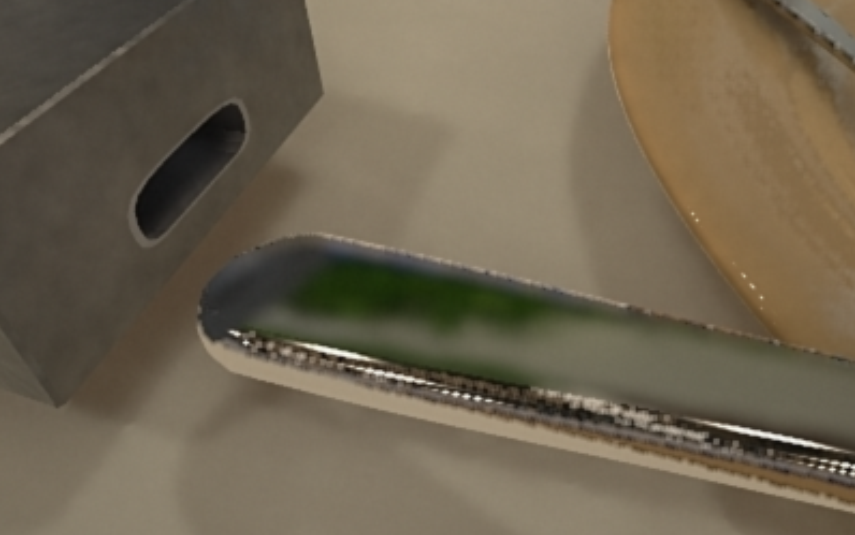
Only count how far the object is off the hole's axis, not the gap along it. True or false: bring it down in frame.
False

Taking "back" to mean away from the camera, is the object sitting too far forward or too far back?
too far forward

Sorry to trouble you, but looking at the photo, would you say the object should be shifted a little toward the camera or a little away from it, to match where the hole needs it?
away
